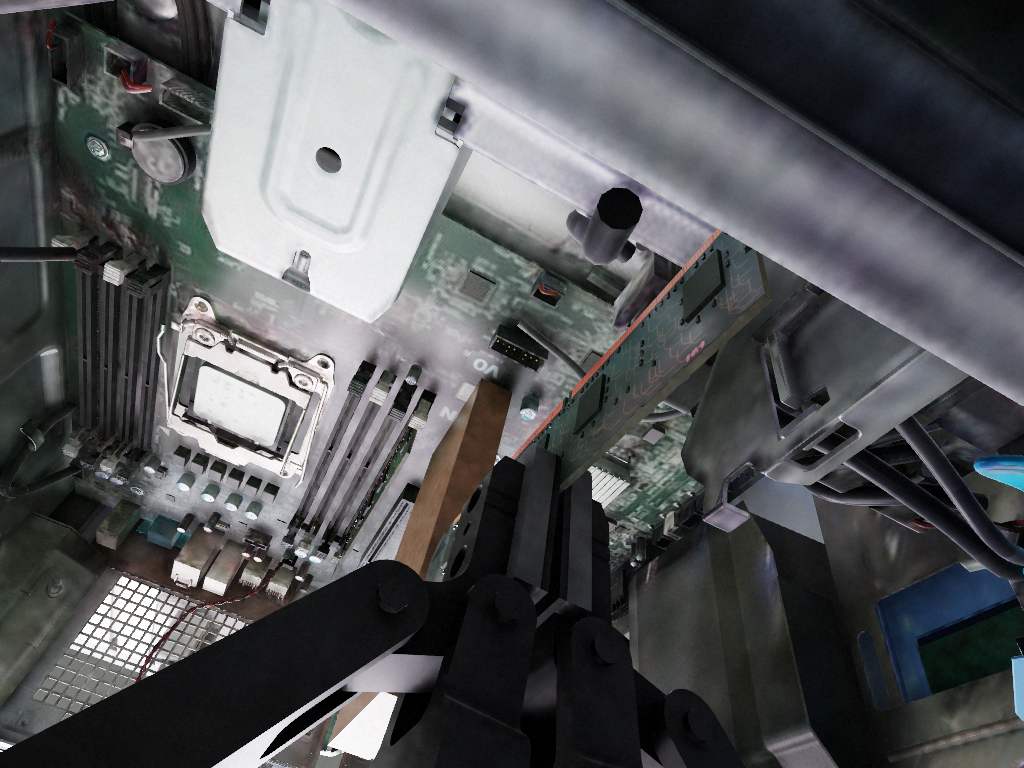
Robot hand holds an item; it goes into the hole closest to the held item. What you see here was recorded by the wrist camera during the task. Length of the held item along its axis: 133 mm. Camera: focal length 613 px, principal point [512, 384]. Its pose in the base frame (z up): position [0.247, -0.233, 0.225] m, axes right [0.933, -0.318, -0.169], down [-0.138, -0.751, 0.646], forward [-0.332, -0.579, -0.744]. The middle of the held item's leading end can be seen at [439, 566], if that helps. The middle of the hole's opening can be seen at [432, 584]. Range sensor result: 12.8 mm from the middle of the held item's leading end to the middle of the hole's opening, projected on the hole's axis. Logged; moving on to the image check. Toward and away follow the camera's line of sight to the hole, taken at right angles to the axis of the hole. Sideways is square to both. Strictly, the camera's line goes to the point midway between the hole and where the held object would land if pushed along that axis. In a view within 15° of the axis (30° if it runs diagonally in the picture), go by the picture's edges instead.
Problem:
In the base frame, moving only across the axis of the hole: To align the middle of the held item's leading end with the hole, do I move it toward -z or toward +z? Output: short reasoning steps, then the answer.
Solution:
Move to the right ≈ 1.8 mm, along [0.65, -0.66, 0.37]
Move further from the camera ≈ 1.9 mm, along [0.26, -0.26, -0.93]
z: 1.8 × 0.37 + 1.9 × -0.93 = -1.1 mm
Answer: -z
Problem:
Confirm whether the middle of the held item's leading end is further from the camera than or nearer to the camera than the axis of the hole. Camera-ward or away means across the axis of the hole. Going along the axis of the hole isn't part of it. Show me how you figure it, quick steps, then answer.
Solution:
Leading end at [439, 566], hole at [432, 584]
Gap along the axis ≈ 12.8 mm
Pushed straight in, it lands at [425, 584]
Its miss has a component of 5.4 px nearer to the camera
Scale that way ≈ 2.82 px/mm
Offset = 5.4 / 2.82 = 1.9 mm
Answer: nearer
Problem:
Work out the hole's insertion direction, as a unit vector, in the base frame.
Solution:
[-0.71, -0.70, 0.00]
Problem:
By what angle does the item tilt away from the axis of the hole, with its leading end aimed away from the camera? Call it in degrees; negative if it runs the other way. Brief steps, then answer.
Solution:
If it were straight, the item would be seen about 33° from end-on
It's seen about 32° from end-on
Its tail end leans 33 - 32 = 1° nearer to the camera, so its leading end points further from the camera
Answer: 1
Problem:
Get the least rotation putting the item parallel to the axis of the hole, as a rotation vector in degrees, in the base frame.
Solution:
[-1, 1, 2]
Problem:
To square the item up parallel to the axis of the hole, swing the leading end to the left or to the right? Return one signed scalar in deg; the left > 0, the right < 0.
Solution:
-2
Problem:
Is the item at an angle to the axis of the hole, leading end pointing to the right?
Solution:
no
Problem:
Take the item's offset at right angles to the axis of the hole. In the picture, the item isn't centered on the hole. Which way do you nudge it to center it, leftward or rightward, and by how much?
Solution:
Rightward, 1.8 mm
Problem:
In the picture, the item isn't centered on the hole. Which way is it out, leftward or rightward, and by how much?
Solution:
Leftward, 1.8 mm
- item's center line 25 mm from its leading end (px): [474, 531]
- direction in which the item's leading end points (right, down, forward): [-0.46, 0.59, 0.66]
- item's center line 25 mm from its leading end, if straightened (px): [472, 527]
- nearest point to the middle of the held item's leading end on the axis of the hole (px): [447, 566]
